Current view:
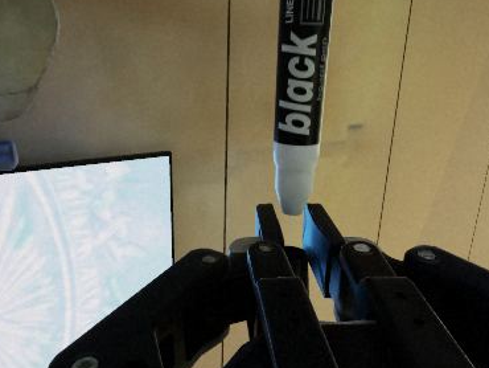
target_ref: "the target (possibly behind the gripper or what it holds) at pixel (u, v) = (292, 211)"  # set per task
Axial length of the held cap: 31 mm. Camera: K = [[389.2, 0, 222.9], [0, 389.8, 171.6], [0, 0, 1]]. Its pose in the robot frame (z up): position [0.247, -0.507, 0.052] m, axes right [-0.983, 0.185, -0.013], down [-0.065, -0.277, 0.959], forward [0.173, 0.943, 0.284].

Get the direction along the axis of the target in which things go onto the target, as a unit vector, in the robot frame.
[0.00, 0.00, -1.00]

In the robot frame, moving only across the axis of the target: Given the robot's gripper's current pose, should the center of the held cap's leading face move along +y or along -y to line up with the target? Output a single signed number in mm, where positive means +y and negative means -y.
-2.5

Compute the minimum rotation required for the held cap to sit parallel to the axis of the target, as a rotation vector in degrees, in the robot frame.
[-5, 1, 0]

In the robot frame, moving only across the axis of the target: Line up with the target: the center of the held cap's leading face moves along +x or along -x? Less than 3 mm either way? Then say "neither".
neither
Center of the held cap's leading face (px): (289, 252)
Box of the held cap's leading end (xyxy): [270, 245, 308, 260]
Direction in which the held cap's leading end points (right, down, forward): [0.02, -0.98, -0.19]
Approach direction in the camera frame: [0.01, -0.96, -0.28]
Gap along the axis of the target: 19.1 mm
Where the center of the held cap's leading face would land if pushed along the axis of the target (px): (292, 209)
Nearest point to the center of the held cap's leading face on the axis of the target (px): (289, 255)
